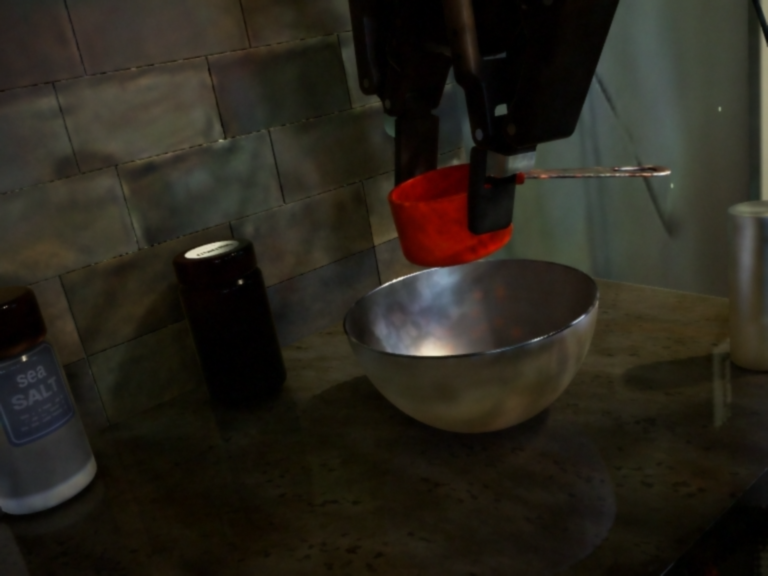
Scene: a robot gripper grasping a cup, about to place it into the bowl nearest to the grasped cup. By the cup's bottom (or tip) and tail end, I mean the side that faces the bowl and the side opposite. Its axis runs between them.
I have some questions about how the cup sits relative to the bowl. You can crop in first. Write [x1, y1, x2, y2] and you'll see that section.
[180, 70, 600, 490]
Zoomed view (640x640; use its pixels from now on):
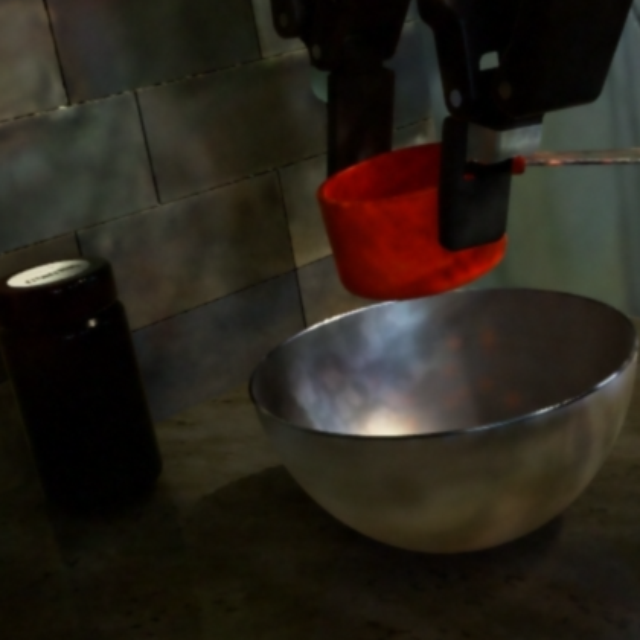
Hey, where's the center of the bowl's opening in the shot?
(437, 351)
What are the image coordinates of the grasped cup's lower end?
(424, 269)
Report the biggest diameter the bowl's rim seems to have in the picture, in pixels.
384
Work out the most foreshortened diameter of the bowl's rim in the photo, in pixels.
137
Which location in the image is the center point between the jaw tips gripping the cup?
(410, 223)
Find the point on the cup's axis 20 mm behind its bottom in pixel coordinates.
(410, 208)
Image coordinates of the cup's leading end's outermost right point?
(505, 250)
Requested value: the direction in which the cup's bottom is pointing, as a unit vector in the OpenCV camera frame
[0.26, 0.89, 0.38]
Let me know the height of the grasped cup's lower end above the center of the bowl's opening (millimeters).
27.4
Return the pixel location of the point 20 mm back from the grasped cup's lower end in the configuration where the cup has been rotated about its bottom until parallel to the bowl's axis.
(415, 206)
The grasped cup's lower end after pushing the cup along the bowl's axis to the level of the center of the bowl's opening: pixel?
(437, 351)
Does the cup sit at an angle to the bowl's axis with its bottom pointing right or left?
right
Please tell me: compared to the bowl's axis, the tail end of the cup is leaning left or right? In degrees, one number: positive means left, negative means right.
5
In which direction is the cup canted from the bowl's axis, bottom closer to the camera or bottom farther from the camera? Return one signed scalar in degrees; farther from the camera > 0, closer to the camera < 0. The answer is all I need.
4
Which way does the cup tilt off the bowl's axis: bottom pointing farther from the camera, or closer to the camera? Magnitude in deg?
4° farther
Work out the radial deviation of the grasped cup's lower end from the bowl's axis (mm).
0.3
